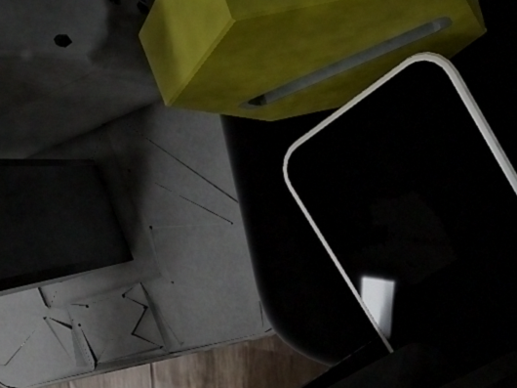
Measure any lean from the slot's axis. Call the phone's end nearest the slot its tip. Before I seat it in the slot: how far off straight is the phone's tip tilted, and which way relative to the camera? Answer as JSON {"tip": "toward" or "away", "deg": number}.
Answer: {"tip": "away", "deg": 4.6}
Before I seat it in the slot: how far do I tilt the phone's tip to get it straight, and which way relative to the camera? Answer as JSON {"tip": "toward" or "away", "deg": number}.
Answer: {"tip": "toward", "deg": 4.6}
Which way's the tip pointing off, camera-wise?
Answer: Away from the camera.
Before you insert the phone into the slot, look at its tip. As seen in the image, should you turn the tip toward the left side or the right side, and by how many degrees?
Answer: The right side, 13.0 degrees
